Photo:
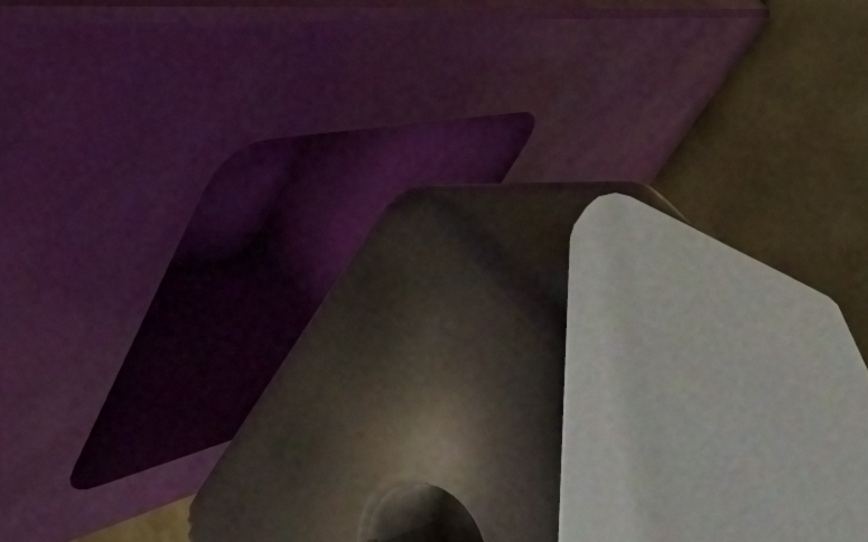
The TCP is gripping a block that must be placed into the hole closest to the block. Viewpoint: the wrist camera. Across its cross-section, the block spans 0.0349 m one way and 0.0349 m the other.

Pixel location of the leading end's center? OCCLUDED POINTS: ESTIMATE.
(414, 335)
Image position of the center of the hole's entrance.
(313, 296)
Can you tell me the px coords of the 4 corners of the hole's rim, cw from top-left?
(225, 143), (547, 109), (369, 392), (58, 500)
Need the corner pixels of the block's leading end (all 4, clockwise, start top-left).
(390, 169), (636, 169), (430, 442), (160, 525)
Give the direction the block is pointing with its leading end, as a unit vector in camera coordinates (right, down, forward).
[-0.66, -0.69, 0.30]
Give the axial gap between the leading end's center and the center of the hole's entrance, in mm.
10.1
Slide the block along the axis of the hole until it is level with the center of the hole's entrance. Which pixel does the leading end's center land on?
(335, 248)
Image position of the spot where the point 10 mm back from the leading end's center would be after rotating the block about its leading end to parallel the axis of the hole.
(497, 425)
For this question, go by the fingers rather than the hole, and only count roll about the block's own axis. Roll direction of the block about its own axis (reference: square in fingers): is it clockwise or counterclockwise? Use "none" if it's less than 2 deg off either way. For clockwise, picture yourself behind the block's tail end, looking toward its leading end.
clockwise
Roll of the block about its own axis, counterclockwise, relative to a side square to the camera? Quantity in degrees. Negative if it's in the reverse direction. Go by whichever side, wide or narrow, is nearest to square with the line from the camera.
31
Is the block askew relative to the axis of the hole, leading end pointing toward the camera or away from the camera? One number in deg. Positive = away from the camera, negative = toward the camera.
1
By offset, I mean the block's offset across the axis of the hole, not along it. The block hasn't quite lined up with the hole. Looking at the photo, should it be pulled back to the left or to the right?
It should be pulled back to the left.
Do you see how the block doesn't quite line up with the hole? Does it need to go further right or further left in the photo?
It needs to go further left.
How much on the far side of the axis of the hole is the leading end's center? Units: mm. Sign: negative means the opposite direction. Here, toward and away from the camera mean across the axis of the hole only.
-4.0
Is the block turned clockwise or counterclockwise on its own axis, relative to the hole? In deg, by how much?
7 deg clockwise
